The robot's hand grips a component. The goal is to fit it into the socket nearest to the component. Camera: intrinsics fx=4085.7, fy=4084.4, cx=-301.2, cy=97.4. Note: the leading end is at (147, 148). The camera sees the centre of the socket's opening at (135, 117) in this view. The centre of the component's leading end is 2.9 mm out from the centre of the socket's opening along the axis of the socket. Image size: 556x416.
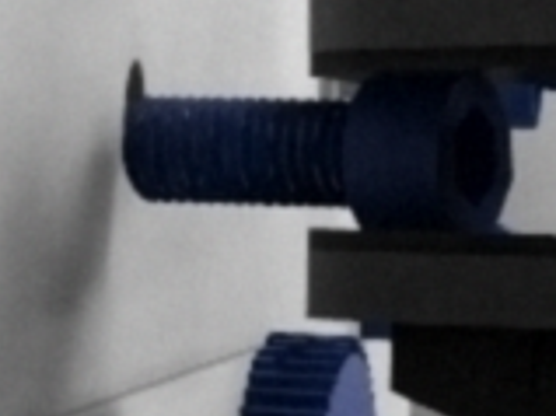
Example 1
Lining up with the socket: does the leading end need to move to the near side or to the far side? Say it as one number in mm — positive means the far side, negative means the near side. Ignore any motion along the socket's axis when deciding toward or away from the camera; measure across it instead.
9.6
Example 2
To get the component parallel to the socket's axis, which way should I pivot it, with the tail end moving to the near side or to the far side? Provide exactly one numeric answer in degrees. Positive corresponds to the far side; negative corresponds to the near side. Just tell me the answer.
20
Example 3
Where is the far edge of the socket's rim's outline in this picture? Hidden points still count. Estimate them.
(145, 118)
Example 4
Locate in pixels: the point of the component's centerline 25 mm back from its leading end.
(440, 155)
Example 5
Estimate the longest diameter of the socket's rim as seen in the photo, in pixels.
110 px
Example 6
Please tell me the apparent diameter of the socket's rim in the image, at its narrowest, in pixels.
21 px
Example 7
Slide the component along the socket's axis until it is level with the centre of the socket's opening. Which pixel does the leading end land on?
(110, 147)
